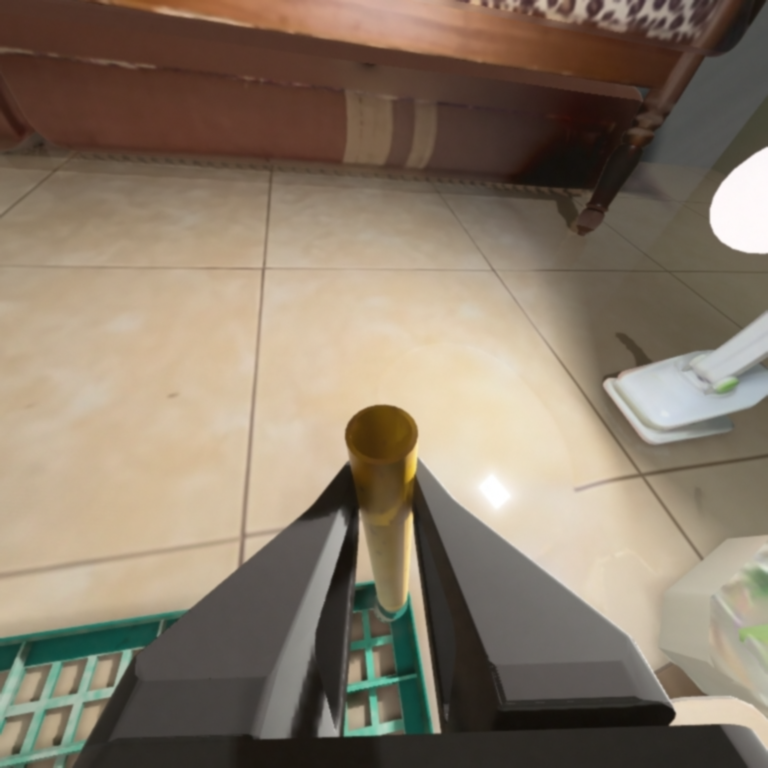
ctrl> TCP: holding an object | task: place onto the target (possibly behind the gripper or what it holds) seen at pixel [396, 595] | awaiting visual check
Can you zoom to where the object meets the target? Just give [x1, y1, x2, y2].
[350, 560, 450, 660]
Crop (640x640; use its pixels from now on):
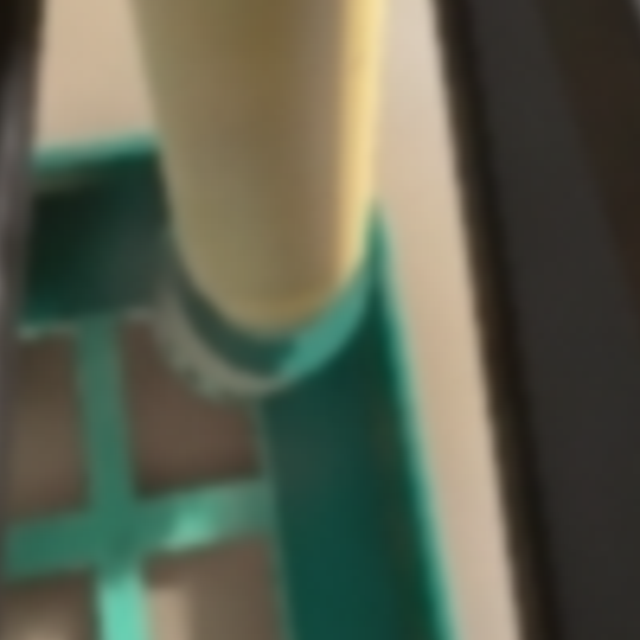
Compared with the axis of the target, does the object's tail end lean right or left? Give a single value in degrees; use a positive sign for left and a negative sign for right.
9
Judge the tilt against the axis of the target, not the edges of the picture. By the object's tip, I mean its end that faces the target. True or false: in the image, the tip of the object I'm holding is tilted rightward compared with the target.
True
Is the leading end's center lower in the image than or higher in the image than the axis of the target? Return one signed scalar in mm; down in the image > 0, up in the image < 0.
0
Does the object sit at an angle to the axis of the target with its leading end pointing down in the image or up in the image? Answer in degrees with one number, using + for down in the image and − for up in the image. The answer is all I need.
4
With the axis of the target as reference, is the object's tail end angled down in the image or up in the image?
Up
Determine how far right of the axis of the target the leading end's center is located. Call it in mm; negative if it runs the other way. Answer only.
-4
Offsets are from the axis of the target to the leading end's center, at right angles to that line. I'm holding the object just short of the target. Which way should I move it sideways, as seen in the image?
Right.
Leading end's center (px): (271, 213)
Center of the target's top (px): (300, 226)
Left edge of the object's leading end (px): (175, 215)
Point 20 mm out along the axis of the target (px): (330, 197)
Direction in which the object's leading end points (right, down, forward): [0.03, 0.70, 0.71]
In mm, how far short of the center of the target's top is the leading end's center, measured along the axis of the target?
Hard to tell from nearly end-on: about 5 to 32 mm. A look from the side would settle it.
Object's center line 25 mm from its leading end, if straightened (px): (308, 173)
